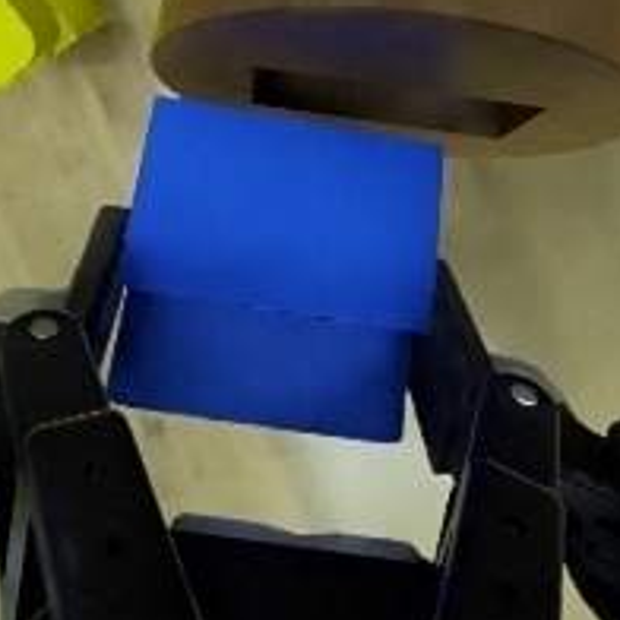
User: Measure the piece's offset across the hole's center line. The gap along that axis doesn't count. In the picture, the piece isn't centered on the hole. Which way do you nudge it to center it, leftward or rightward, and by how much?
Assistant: Rightward, 20.8 mm
